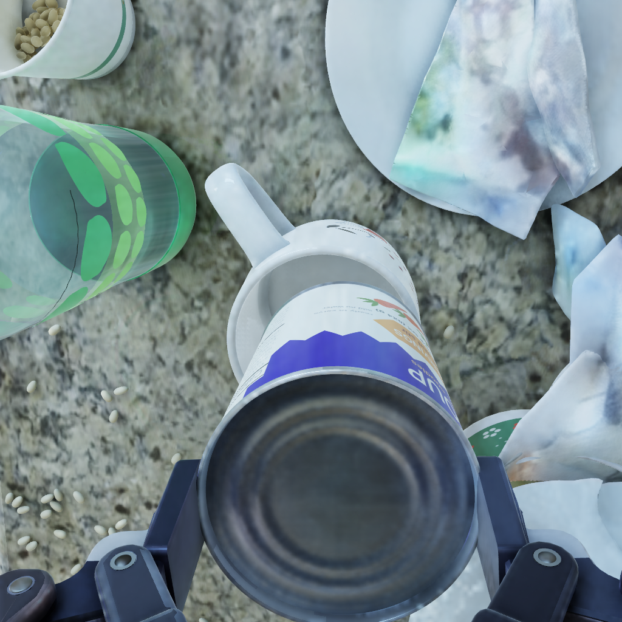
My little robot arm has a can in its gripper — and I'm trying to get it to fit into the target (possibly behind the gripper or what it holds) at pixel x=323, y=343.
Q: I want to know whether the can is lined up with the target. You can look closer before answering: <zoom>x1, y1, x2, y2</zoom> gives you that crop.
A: <zoom>160, 210, 540, 590</zoom>
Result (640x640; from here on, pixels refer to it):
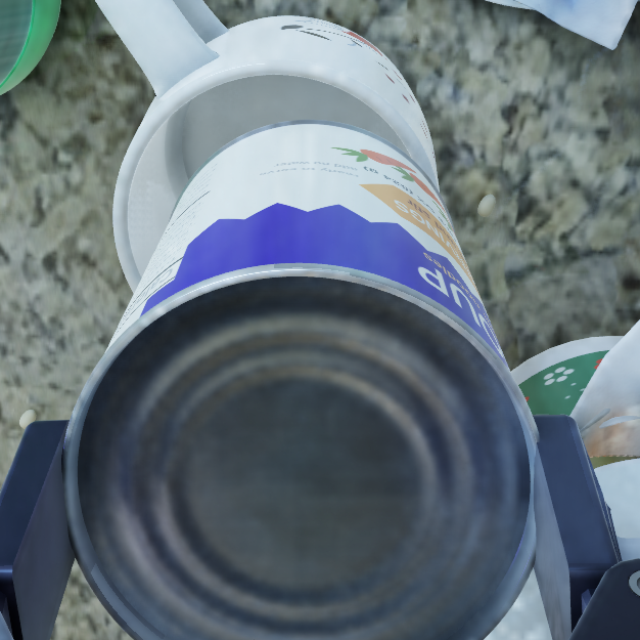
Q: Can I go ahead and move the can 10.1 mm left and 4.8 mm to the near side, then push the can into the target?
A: Yes. It's already straight, so go ahead.
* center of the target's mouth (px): (275, 225)
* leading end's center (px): (309, 262)
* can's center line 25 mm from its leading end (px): (308, 297)
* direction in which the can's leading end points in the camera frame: [0.06, -0.24, 0.97]
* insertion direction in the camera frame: [0.07, -0.23, 0.97]
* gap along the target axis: 13.7 mm
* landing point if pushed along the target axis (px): (310, 246)
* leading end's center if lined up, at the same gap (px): (272, 240)
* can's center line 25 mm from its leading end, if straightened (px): (307, 296)
